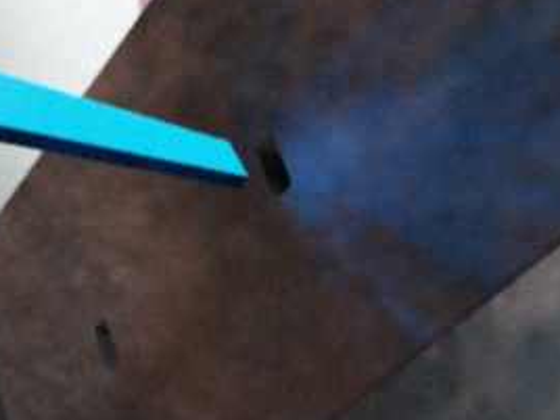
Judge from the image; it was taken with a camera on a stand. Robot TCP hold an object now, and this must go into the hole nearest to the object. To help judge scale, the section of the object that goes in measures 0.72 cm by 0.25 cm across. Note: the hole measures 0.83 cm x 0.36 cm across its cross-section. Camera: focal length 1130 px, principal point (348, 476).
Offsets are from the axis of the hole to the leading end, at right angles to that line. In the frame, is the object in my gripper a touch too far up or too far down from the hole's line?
down

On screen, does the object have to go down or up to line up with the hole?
Up

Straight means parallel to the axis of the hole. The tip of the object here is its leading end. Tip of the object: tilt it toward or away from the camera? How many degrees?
Toward, 2°

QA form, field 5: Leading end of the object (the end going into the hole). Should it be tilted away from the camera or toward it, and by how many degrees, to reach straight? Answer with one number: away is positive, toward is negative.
-2°

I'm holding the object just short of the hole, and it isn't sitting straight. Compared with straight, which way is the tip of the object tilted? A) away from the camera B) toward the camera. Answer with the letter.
A

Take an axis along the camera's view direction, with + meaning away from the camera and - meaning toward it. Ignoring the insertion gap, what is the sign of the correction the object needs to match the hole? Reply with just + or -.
-
